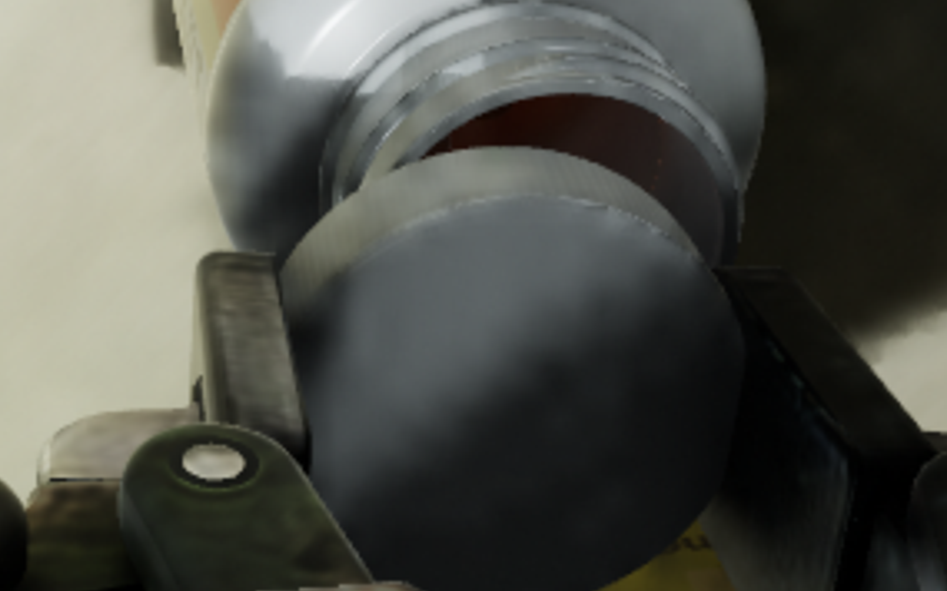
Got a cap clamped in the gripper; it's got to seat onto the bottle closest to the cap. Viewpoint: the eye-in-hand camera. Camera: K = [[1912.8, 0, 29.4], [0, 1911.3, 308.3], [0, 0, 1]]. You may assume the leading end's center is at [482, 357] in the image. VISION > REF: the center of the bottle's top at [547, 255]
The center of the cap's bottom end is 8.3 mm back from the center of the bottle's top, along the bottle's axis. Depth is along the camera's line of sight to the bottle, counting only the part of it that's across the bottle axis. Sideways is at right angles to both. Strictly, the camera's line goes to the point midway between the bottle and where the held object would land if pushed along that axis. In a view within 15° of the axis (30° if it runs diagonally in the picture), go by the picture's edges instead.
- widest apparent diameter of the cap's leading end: 467 px
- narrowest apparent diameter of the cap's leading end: 396 px
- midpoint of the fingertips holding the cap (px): [475, 361]
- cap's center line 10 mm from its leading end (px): [504, 413]
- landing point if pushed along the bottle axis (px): [462, 311]
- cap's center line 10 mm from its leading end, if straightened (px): [507, 418]

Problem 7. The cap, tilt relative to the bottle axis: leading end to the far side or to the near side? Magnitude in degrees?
3 deg to the far side

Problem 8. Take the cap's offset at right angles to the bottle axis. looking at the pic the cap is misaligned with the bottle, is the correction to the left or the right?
to the right

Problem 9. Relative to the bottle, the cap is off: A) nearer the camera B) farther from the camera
B

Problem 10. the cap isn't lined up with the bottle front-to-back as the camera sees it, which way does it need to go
forward, toward the camera
